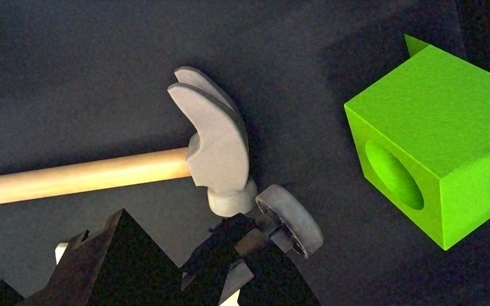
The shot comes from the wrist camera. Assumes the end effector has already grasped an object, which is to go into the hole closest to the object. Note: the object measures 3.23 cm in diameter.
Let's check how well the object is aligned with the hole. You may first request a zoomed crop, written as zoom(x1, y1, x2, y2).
zoom(190, 6, 490, 306)
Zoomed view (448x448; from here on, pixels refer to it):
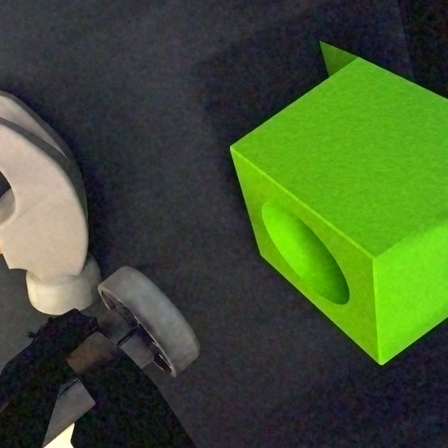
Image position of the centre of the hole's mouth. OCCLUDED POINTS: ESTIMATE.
(303, 253)
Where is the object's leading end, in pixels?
(162, 307)
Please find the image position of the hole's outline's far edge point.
(287, 262)
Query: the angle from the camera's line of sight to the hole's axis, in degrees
72 degrees
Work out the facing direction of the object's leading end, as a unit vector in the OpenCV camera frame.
[0.76, -0.61, 0.20]
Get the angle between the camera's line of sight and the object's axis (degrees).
78 degrees
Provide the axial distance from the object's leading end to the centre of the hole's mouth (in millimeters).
40.9 mm
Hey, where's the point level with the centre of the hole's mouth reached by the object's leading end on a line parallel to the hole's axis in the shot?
(279, 224)
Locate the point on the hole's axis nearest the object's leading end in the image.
(184, 338)
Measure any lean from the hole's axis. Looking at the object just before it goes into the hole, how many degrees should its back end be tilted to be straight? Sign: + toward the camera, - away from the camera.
-7°
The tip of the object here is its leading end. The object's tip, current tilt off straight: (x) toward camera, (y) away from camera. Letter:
y
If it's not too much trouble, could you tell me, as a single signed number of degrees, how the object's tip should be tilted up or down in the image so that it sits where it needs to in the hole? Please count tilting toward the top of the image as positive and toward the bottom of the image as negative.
-6°
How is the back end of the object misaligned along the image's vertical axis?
Tilted down
